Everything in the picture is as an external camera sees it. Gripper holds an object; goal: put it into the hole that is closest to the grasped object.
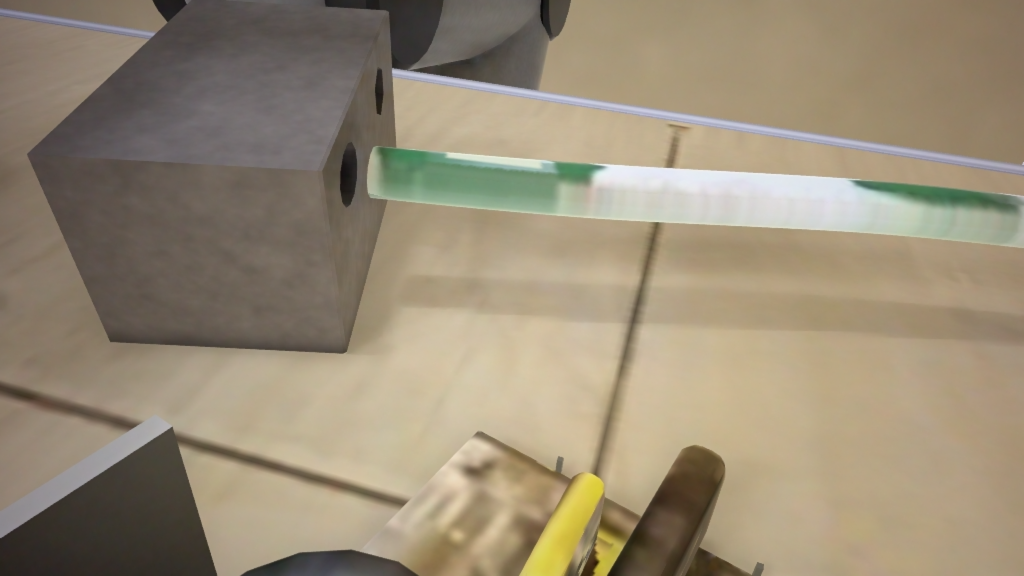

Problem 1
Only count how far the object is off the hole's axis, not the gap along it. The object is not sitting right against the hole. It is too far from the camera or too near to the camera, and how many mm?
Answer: Too far from the camera, by 6 mm.

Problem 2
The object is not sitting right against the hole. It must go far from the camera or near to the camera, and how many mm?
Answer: Near to the camera, by 6 mm.

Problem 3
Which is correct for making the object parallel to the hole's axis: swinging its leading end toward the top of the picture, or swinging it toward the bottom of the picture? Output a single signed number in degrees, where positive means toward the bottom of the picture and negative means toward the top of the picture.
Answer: 1.4

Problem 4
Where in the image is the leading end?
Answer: (372, 171)

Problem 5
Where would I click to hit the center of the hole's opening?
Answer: (349, 175)

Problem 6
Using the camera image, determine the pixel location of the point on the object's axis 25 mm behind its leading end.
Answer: (512, 183)

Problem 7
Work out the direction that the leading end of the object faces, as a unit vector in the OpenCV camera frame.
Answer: [-1.00, -0.08, -0.03]

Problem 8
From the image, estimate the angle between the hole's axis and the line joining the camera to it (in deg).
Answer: 78.1

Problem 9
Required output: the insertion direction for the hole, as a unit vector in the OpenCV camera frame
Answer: [-1.00, -0.05, -0.03]
